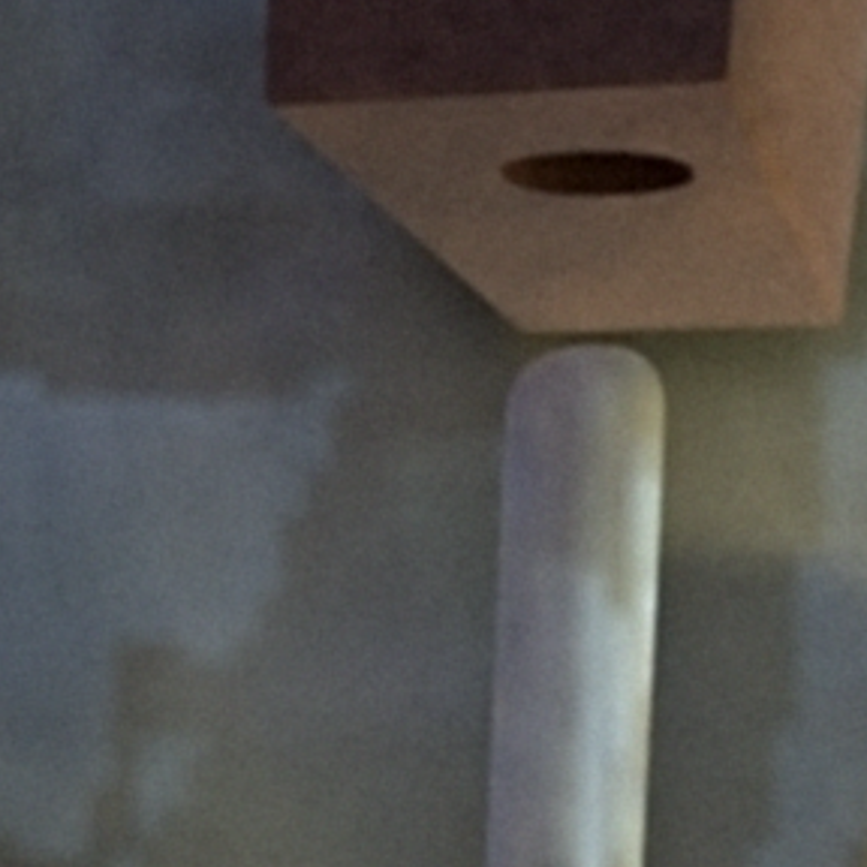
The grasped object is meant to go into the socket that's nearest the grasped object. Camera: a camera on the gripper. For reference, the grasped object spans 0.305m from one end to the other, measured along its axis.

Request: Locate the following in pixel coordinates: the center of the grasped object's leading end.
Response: [587, 352]
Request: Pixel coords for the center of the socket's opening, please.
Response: [596, 174]
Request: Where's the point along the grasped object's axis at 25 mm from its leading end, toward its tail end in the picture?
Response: [573, 719]
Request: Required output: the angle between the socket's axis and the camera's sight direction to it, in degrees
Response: 76 degrees
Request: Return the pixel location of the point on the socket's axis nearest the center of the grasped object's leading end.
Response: [582, 345]
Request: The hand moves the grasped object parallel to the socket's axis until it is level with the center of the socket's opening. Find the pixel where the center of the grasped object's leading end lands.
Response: [601, 183]
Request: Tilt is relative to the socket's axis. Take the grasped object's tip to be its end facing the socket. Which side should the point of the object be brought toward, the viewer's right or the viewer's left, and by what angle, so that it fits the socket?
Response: The viewer's right, 3°
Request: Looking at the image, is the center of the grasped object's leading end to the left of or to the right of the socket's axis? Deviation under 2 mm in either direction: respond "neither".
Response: neither
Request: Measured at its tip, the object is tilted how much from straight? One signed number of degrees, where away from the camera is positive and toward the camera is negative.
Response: +9°
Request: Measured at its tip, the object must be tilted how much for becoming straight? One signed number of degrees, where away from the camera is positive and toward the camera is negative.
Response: -9°
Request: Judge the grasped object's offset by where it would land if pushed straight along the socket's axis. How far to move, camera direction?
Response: 2 mm toward the camera.
